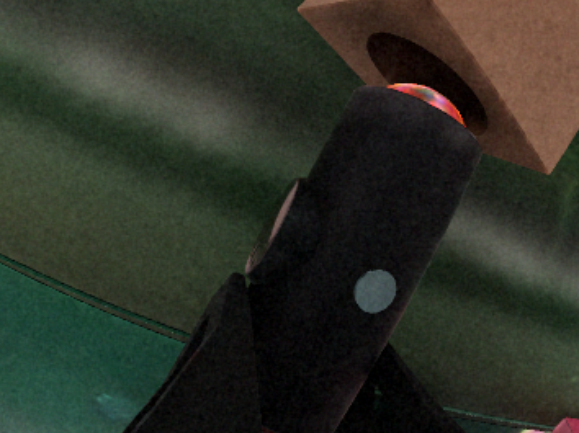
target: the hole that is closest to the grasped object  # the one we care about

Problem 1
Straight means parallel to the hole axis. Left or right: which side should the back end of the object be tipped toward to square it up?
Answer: Left
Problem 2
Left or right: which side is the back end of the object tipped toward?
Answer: Right
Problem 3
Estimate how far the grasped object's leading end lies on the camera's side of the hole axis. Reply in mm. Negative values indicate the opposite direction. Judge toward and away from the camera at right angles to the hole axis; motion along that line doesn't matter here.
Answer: 4
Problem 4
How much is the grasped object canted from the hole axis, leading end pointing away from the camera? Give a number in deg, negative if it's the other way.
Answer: 1
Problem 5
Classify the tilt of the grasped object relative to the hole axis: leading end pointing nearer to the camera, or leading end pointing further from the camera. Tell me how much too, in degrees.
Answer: further, 1°
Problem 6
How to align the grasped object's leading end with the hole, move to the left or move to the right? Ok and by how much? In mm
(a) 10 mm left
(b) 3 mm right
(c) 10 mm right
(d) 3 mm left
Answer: d
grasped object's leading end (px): [431, 94]
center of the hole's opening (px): [425, 86]
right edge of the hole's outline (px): [482, 134]
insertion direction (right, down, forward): [0.64, -0.77, 0.07]
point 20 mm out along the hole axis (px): [387, 133]
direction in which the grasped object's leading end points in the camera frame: [0.47, -0.88, 0.10]
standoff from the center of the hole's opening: 2 mm
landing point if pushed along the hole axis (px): [435, 89]
